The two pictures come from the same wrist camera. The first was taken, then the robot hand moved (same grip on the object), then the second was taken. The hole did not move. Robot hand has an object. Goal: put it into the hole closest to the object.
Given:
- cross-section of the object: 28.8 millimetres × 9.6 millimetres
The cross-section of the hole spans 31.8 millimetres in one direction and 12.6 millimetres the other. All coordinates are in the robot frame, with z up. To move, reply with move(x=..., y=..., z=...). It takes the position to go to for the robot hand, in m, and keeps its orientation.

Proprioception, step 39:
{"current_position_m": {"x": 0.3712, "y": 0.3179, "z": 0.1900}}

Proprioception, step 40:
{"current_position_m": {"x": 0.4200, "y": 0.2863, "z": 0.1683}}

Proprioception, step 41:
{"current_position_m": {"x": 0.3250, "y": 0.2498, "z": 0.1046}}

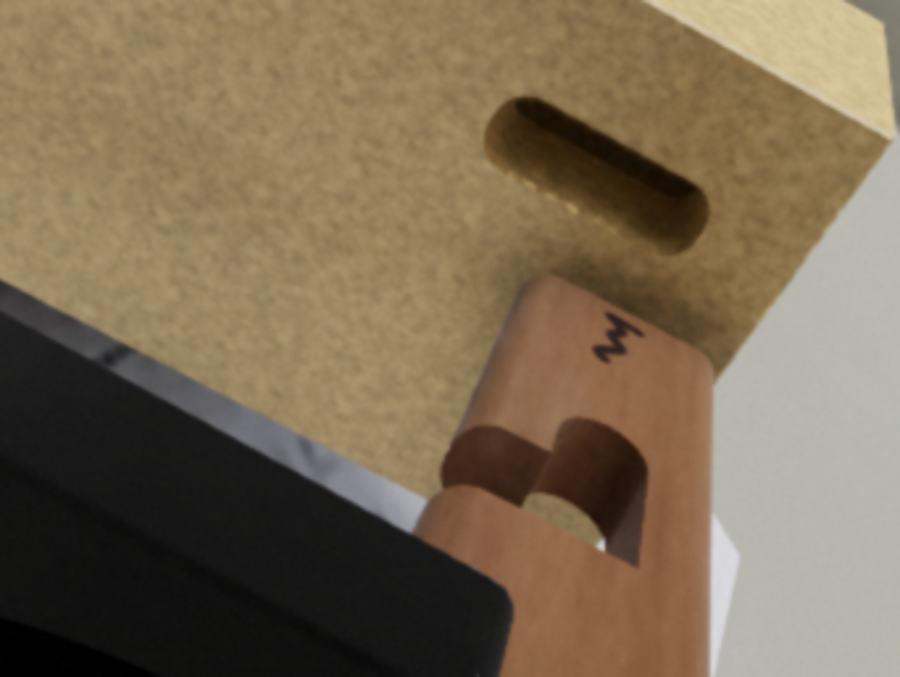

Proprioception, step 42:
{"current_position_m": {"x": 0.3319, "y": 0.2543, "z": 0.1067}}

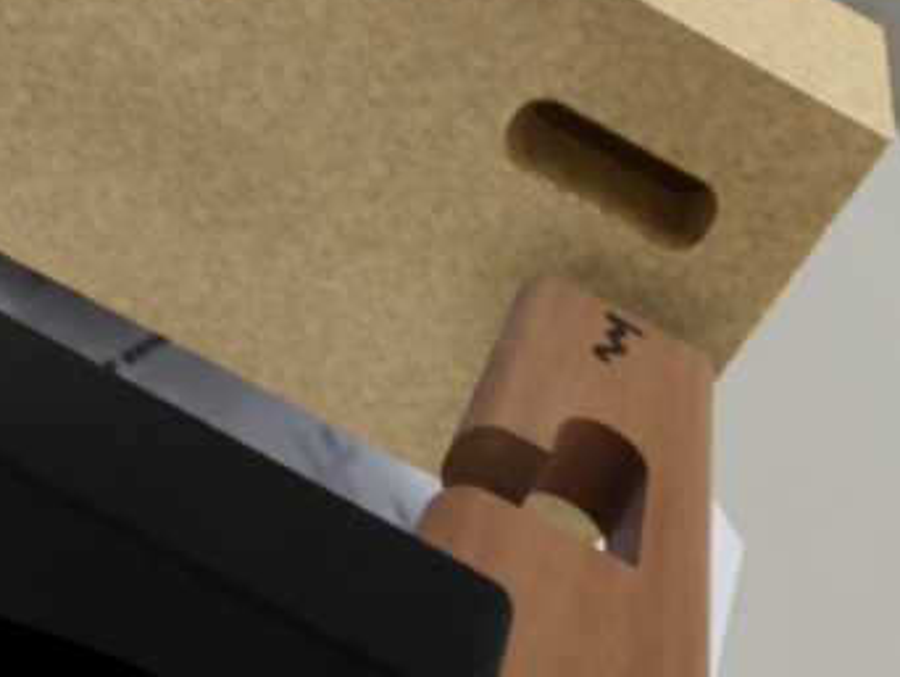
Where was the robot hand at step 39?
{"x": 0.3712, "y": 0.3179, "z": 0.1900}
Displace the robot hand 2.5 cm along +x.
move(x=0.3569, y=0.2543, z=0.1067)
